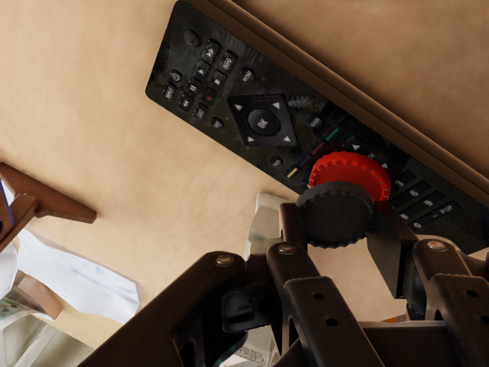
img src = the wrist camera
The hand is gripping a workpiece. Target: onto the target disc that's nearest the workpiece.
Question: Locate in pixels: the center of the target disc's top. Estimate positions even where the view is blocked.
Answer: (347, 190)
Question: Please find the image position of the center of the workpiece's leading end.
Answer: (332, 210)
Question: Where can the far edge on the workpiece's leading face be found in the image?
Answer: (326, 237)
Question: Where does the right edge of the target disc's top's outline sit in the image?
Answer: (387, 201)
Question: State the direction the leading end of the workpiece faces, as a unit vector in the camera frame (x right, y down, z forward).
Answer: [0.01, -0.65, 0.76]
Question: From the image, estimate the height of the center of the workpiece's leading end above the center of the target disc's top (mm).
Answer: 11.5 mm
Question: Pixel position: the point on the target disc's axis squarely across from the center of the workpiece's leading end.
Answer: (341, 211)
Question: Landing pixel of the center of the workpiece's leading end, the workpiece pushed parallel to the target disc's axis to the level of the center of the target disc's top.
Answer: (338, 190)
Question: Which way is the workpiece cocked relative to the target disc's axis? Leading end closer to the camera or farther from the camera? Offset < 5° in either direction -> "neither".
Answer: Farther
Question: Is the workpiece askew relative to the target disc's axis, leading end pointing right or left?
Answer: Left
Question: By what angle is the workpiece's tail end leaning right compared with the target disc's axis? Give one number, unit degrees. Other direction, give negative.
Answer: 20.1
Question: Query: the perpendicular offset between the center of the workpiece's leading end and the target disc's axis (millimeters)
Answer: 3.6 mm
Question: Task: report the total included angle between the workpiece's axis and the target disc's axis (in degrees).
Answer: 22.1°
